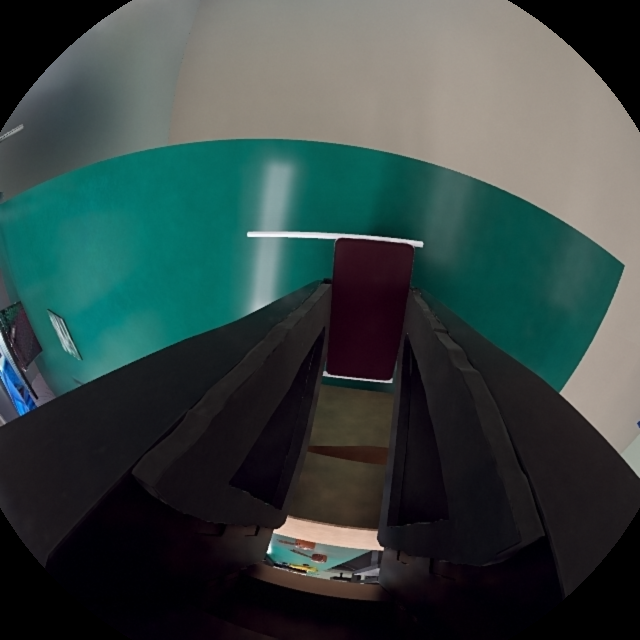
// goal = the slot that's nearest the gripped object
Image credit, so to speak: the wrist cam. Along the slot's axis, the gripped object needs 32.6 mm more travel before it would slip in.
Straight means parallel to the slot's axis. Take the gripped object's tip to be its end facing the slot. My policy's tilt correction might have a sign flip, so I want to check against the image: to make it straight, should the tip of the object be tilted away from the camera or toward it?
The tip should be tilted away from the camera.
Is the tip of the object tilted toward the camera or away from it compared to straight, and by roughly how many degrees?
Toward the camera, 12°
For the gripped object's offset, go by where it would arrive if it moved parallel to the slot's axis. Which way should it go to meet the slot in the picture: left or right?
Right
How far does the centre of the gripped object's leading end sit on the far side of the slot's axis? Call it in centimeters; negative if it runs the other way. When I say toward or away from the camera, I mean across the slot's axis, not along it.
0.7
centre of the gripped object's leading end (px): x=322, y=375
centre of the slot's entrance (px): x=363, y=453
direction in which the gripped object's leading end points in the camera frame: [-0.06, 0.96, 0.29]
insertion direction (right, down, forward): [-0.02, 0.87, 0.48]
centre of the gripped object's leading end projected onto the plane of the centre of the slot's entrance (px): x=320, y=434
